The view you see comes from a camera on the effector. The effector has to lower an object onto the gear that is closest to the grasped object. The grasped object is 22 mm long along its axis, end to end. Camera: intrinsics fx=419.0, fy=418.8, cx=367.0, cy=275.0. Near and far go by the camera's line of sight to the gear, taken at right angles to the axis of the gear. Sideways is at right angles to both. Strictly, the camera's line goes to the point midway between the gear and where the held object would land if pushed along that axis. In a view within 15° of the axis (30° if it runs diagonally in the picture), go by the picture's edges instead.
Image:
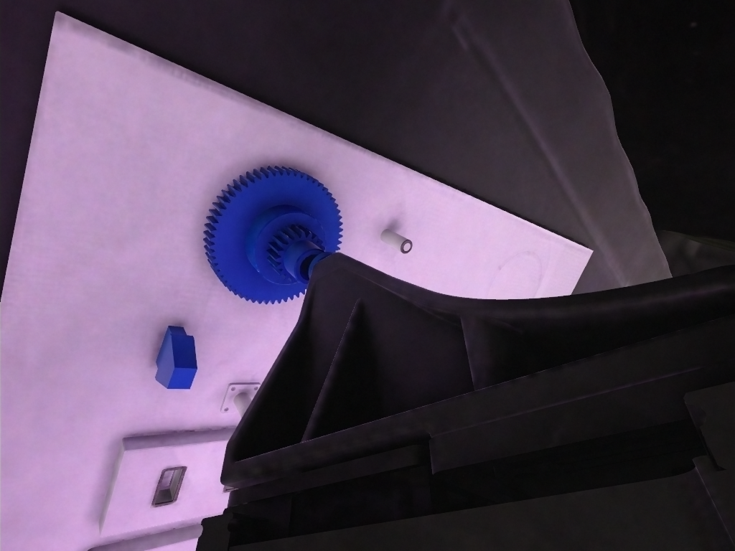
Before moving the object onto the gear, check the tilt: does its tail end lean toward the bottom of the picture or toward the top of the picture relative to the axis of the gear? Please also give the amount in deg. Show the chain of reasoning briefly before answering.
Leading end at [325, 269]
10 mm back along its center line: [337, 278]
If it were straight, that would be at [337, 279]
The difference has a component of 0.2 px toward the top of the picture
At about 2.72 px/mm, that's 0.2 / 2.72 = 0.1 mm
Its tail end leans asin(0.1 / 10) = 1° that way, so its leading end points toward the bottom of the picture
=> 1 degree up

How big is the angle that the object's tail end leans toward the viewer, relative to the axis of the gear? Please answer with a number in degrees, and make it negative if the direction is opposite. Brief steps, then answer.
If it were straight, the object would be seen about 37° from end-on
It's seen about 33° from end-on
Its tail end leans 37 - 33 = 4° toward the viewer, so its leading end points away from the viewer
=> 4

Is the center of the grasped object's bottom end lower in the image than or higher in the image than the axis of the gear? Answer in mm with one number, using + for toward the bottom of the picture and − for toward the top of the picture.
-2.6

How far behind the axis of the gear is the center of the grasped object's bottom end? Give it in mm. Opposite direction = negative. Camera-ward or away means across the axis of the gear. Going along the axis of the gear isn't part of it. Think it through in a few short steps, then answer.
Leading end at [325, 269], gear at [312, 267]
Gap along the axis ≈ 2.5 mm
Pushed straight on, it lands at [322, 266]
Its miss has a component of 6.8 px away from the viewer
Scale that way ≈ 2.09 px/mm
Offset = 6.8 / 2.09 = 3.3 mm
=> 3.3

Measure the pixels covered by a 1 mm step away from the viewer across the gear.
2.1

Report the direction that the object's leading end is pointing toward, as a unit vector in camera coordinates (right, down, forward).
[-0.51, -0.35, 0.78]

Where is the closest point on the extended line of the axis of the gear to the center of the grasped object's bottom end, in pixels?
[315, 270]
